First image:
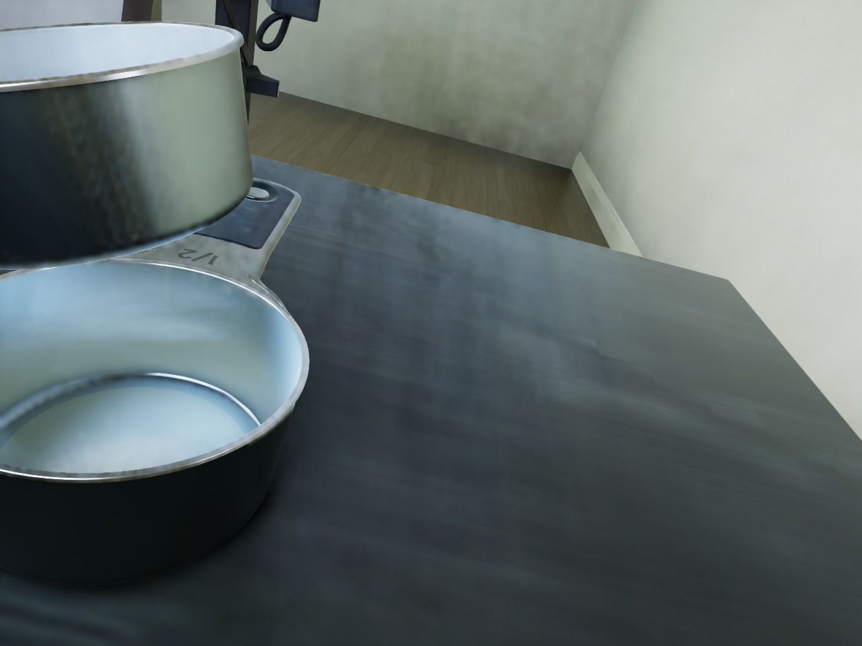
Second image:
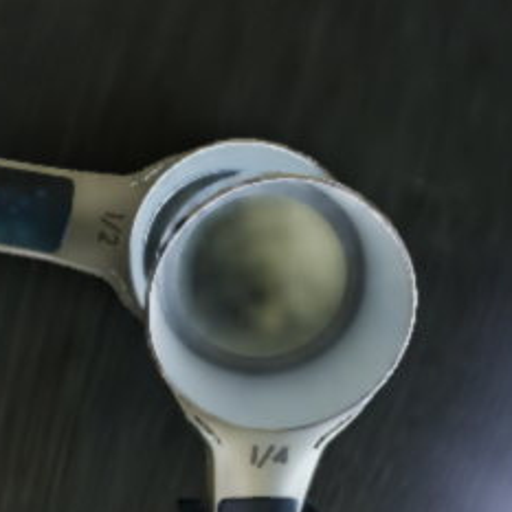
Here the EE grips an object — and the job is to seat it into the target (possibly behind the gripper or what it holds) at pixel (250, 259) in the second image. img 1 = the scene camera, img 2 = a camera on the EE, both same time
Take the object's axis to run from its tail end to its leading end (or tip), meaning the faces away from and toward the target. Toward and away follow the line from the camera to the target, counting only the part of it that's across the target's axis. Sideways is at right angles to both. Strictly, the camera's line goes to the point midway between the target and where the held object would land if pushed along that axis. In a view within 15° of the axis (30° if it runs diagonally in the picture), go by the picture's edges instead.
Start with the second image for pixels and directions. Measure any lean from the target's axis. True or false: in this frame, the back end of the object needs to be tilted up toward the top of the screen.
True
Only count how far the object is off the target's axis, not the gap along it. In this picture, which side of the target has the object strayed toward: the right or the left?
It has strayed toward the left.
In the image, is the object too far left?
Yes
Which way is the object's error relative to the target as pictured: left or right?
Left
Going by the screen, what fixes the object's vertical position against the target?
Bring it higher
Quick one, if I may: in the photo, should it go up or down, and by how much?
Up, 4.3 mm
